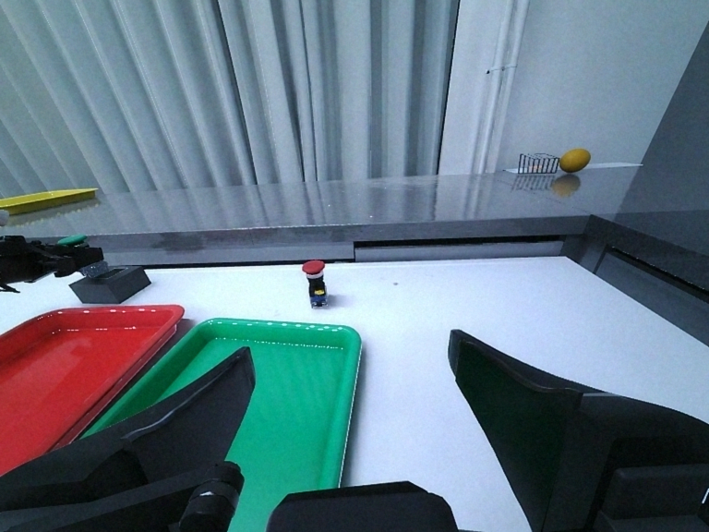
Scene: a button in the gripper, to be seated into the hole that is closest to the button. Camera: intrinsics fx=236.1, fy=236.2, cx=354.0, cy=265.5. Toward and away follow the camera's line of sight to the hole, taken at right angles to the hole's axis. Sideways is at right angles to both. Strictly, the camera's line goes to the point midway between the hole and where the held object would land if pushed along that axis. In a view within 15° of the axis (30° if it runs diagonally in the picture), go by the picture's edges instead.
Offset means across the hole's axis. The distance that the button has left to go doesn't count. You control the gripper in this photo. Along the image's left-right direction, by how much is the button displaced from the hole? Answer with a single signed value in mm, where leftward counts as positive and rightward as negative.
+18 mm
